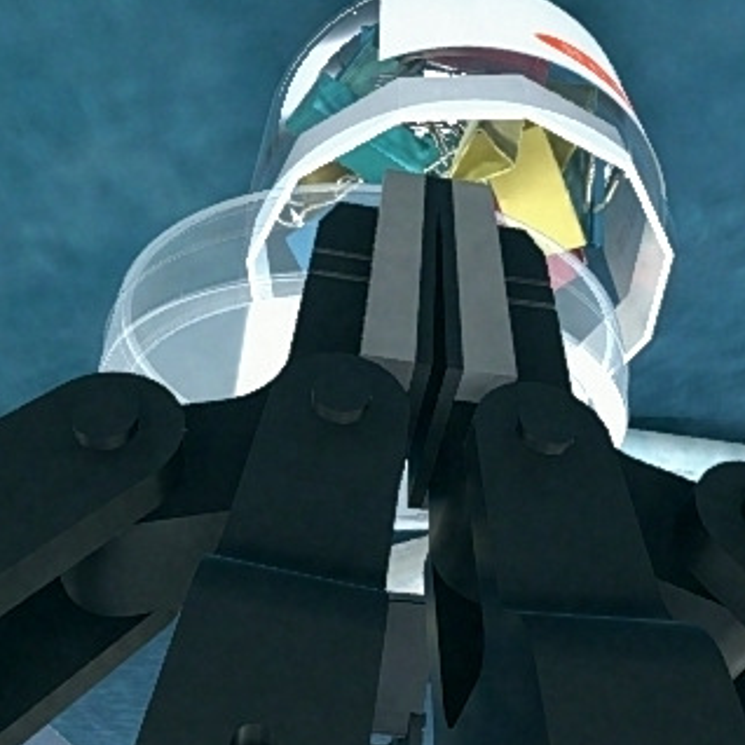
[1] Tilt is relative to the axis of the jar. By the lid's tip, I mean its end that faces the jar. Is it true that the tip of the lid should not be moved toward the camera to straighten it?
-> Yes

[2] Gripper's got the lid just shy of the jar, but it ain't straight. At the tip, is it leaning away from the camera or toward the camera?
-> Toward

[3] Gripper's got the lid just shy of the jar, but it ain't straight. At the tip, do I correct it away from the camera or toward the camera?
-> Away

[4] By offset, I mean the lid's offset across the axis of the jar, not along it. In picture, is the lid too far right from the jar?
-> No

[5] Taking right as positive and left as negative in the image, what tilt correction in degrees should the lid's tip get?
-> -3°
